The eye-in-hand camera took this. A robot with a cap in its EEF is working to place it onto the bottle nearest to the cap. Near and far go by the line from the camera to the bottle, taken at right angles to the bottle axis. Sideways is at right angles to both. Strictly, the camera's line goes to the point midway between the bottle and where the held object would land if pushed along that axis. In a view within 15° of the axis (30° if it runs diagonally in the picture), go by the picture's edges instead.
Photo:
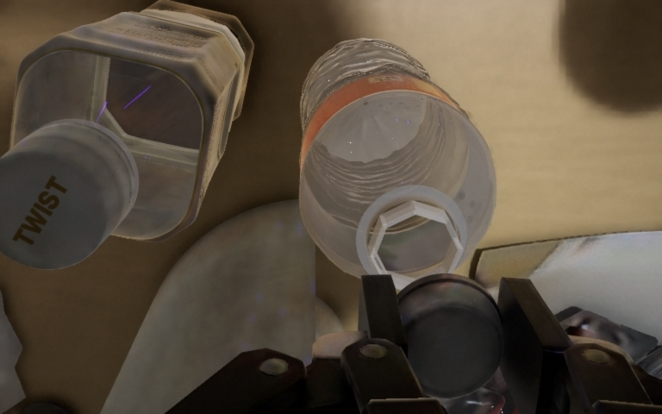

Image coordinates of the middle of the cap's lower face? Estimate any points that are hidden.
[442, 328]

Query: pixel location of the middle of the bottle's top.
[416, 253]

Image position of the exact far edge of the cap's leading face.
[459, 378]

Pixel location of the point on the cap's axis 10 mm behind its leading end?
[448, 349]

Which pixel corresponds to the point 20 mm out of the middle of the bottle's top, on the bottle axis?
[429, 287]

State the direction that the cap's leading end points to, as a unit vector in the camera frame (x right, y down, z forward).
[-0.01, -0.31, 0.95]

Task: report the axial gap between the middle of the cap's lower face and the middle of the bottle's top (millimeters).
17.2 mm

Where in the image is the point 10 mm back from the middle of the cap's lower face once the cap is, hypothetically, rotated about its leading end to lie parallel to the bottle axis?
[449, 350]

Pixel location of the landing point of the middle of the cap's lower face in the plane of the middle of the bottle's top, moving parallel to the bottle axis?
[430, 296]

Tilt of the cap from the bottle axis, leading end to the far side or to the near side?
Far side

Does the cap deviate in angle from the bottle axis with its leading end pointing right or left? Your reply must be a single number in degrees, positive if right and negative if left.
0.4

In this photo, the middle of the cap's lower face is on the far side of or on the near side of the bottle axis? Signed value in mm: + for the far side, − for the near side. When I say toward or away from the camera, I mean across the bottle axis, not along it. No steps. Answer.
13.6

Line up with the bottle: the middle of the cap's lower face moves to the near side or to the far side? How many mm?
Near side, 13.6 mm
